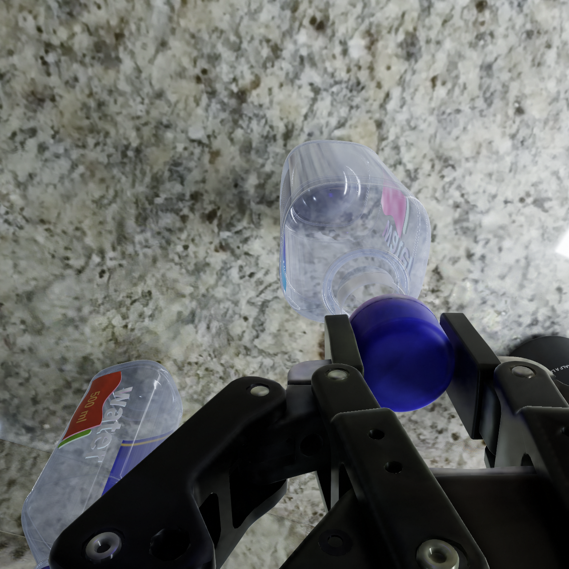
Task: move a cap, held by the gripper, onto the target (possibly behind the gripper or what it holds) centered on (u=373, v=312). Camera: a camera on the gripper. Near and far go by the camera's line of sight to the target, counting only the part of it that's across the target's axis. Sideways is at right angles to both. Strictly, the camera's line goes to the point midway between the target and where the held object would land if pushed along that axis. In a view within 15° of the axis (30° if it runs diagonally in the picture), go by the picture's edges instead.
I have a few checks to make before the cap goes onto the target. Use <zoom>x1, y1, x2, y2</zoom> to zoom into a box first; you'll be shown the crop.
<zoom>280, 260, 440, 420</zoom>
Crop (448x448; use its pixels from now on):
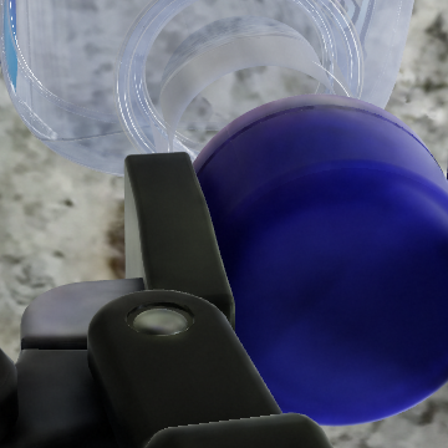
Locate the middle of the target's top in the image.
(261, 146)
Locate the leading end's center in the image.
(309, 219)
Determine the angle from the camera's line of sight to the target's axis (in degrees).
29 degrees
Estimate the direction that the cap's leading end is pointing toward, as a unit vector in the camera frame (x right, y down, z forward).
[0.01, -0.32, 0.95]
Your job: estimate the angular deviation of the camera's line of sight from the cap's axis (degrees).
27 degrees
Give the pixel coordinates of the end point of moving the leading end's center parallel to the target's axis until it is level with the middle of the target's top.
(288, 164)
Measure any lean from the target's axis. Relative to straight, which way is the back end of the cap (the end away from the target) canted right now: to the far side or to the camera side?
Camera side
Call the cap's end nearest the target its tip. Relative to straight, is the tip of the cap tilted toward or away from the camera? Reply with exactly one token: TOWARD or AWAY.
AWAY
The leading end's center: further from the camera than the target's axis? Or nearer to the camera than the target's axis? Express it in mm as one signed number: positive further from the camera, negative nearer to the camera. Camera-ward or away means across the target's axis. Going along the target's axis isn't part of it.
3.6
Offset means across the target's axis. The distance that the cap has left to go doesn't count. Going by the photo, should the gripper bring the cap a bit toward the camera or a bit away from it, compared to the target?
A bit toward the camera, 3.6 mm.
